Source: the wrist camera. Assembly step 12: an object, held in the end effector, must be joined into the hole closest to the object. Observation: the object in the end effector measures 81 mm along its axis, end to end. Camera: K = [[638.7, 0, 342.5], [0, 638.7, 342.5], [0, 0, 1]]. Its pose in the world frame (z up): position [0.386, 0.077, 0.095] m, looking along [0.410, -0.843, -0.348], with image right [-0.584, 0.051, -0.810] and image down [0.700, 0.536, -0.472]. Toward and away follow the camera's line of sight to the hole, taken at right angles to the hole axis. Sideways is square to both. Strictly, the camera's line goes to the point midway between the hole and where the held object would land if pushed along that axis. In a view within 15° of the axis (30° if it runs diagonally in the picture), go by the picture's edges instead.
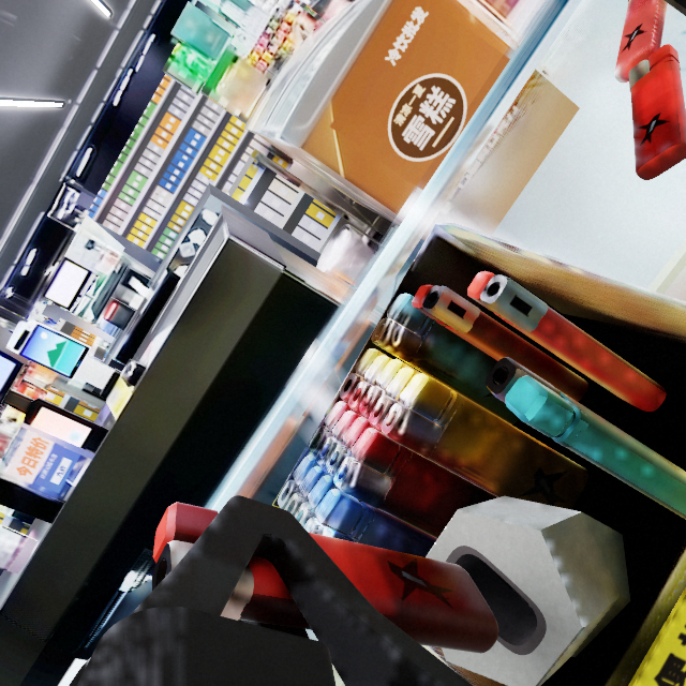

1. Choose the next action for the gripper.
Swing the object's back end 26 deg down in the image and 10 deg towards the camera, pivoting on its leading end. Move the object 3.0 mm away from the camera. Then guide it straight in.

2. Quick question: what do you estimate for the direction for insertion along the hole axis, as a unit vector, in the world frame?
[0.01, -0.60, -0.80]

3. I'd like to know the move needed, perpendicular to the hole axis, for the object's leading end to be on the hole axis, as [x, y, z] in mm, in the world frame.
[3.0, -0.1, 0.1]

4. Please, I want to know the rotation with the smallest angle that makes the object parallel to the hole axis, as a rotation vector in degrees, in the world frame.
[-27, -5, 3]
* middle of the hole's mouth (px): (491, 598)
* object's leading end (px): (473, 607)
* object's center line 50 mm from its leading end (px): (298, 575)
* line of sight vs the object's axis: 47 deg
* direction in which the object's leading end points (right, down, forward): [0.84, 0.32, 0.44]
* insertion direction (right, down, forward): [0.61, 0.07, 0.79]
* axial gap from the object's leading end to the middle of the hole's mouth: 15.3 mm
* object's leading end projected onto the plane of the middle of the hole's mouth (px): (499, 592)
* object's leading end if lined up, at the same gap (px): (464, 613)
